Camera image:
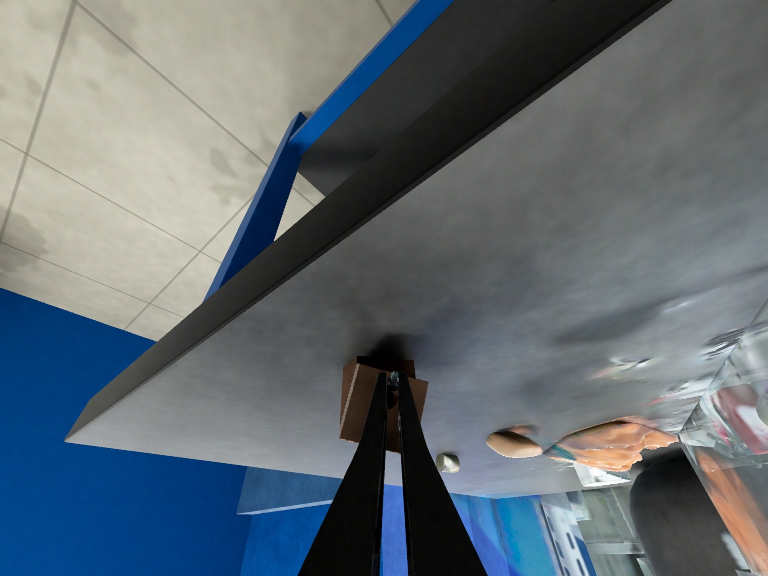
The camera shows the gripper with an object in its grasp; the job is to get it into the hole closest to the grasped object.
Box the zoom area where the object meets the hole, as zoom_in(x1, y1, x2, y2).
zoom_in(350, 320, 450, 420)
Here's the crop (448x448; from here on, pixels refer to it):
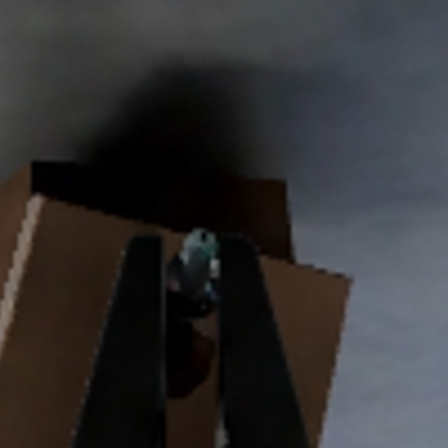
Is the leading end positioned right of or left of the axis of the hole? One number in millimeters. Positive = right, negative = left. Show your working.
Leading end at (190, 289), hole at (163, 346)
Gap along the axis ≈ 6.6 mm
Pushed straight in, it lands at (180, 285)
Its miss has a component of 17.0 px right
Scale that way ≈ 9.19 px/mm
Offset = 17.0 / 9.19 = 1.8 mm
So: +1.8
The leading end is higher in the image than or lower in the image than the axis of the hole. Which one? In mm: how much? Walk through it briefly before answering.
Leading end at (190, 289), hole at (163, 346)
Gap along the axis ≈ 6.6 mm
Pushed straight in, it lands at (180, 285)
Its miss has a component of 61.0 px up in the image
Scale that way ≈ 9.85 px/mm
Offset = 61.0 / 9.85 = 6.2 mm
So: higher, 6.2 mm
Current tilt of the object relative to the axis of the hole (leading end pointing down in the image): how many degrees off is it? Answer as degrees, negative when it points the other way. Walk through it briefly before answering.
Leading end at (190, 289)
20 mm back along its center line: (200, 251)
If it were straight, that would be at (228, 303)
The difference has a component of 51.5 px up in the image
At about 11.83 px/mm, that's 51.5 / 11.83 = 4.4 mm
Its rear end leans asin(4.4 / 20) = 13° that way, so its leading end points down in the image
So: +13
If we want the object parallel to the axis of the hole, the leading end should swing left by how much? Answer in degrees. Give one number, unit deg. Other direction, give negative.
+7
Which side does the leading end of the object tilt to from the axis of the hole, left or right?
right
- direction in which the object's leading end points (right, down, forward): [-0.02, 0.47, 0.88]
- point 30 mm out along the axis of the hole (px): (216, 383)
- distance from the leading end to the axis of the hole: 6.5 mm
